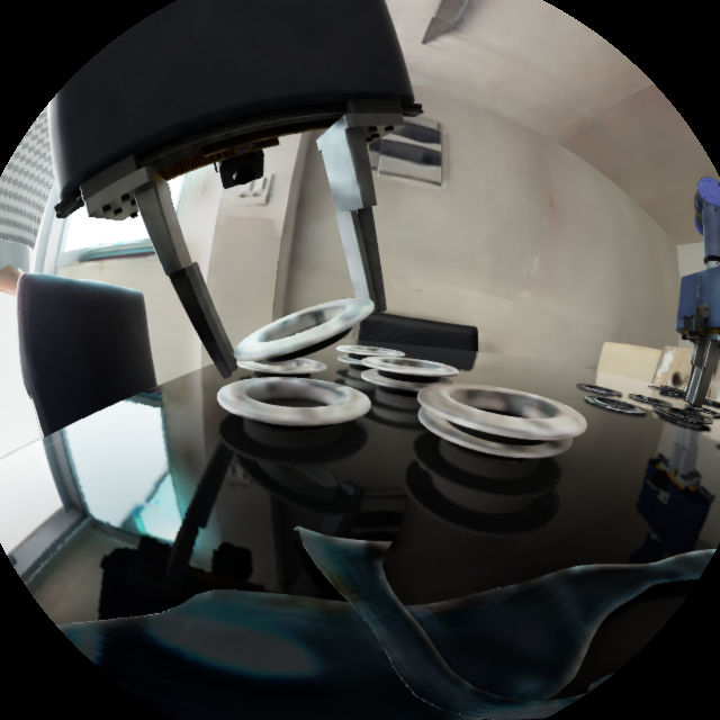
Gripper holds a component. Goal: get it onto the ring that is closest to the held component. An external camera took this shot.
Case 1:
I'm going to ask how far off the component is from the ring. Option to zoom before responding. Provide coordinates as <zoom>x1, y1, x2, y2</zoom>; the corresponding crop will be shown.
<zoom>170, 220, 470, 520</zoom>
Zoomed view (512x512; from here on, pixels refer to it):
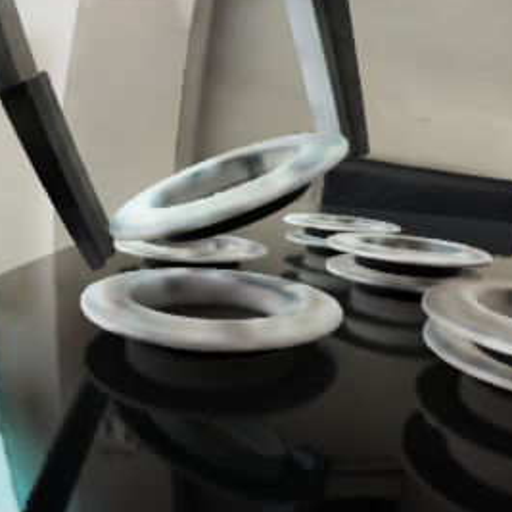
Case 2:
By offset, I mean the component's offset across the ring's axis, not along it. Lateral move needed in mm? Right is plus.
-4.3 mm
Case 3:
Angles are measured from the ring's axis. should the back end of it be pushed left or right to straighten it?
right
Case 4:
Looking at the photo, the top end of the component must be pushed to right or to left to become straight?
right
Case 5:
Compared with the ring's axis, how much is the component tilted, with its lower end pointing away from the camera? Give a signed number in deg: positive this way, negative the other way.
12
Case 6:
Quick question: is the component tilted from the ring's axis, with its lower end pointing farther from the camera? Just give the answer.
yes
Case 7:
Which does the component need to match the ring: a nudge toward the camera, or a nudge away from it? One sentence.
It needs a nudge toward the camera.
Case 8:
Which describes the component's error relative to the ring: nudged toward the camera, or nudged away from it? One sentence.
It's nudged away from the camera.
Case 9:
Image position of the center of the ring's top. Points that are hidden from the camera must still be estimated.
(212, 291)
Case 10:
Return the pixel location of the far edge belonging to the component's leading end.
(229, 186)
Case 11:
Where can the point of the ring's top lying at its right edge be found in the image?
(336, 297)
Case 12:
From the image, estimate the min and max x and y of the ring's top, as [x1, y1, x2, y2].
[85, 265, 338, 333]
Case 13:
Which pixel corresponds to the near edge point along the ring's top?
(207, 333)
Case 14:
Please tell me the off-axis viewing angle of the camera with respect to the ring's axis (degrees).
76°
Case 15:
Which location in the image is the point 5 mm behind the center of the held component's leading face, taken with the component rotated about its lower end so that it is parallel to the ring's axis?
(236, 185)
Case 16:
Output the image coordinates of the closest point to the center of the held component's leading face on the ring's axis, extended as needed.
(217, 205)
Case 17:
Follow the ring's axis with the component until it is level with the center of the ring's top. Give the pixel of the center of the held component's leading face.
(229, 283)
